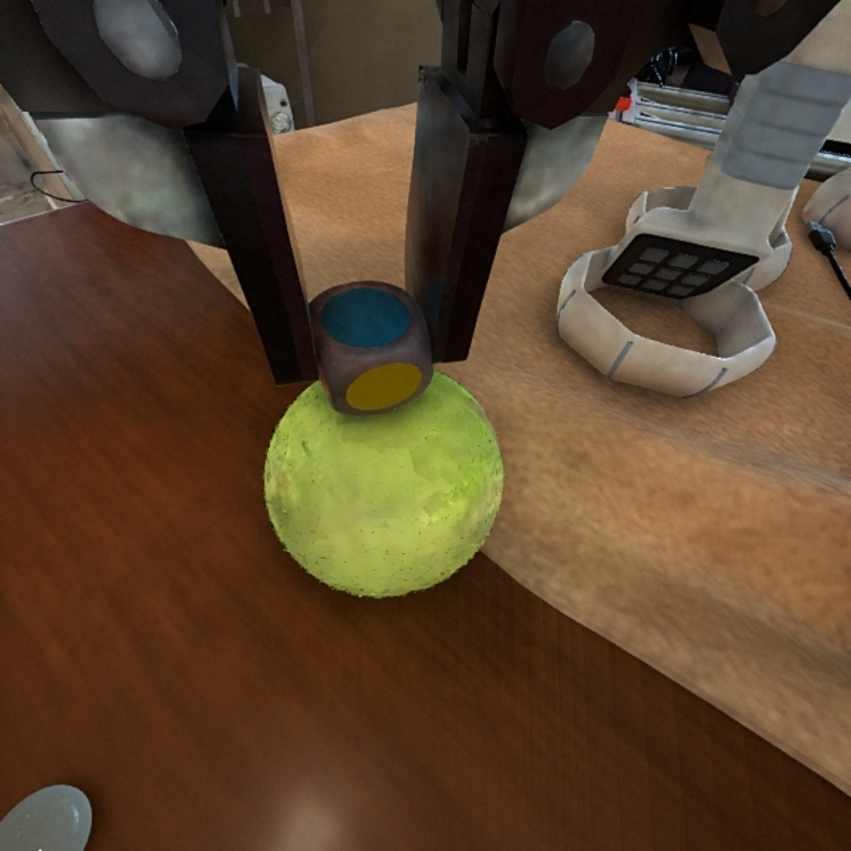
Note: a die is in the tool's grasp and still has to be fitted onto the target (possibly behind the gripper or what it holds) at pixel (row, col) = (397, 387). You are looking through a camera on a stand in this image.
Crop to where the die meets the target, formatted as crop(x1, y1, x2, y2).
crop(260, 210, 510, 460)
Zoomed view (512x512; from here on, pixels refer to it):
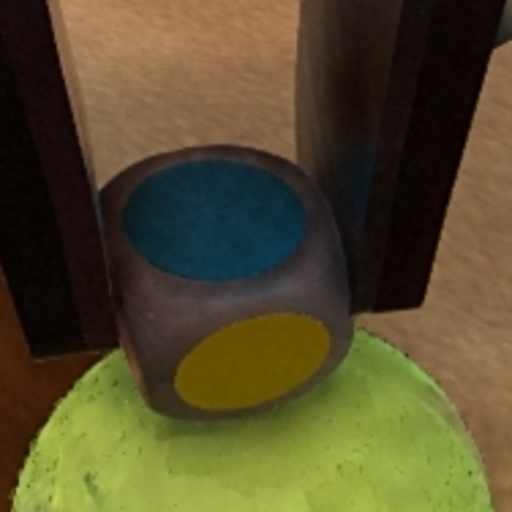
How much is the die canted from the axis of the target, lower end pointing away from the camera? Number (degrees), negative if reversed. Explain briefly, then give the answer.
Lower end at [223, 346]
10 mm back along its center line: [221, 283]
If it were straight, that would be at [220, 273]
The difference has a component of 9.5 px nearer to the camera
At about 7.09 px/mm, that's 9.5 / 7.09 = 1.3 mm
Its upper end leans asin(1.3 / 10) = 7° that way, so its lower end points further from the camera
=> 7
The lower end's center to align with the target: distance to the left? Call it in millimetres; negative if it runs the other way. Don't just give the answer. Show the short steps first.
Lower end at [223, 346], target at [260, 384]
Gap along the axis ≈ 3.1 mm
Pushed straight on, it lands at [224, 366]
Its miss has a component of 35.9 px to the left
Scale that way ≈ 9.34 px/mm
Offset = 35.9 / 9.34 = 3.8 mm
=> -3.8
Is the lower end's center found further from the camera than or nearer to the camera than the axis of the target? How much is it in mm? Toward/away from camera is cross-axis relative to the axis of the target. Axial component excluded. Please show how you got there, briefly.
Lower end at [223, 346], target at [260, 384]
Gap along the axis ≈ 3.1 mm
Pushed straight on, it lands at [224, 366]
Its miss has a component of 18.8 px further from the camera
Scale that way ≈ 6.93 px/mm
Offset = 18.8 / 6.93 = 2.7 mm
=> further, 2.7 mm
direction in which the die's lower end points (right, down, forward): [-0.10, 0.49, 0.86]
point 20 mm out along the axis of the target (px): [261, 233]
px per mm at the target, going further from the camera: 7.0
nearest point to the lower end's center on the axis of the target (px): [260, 365]
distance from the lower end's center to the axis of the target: 4.7 mm
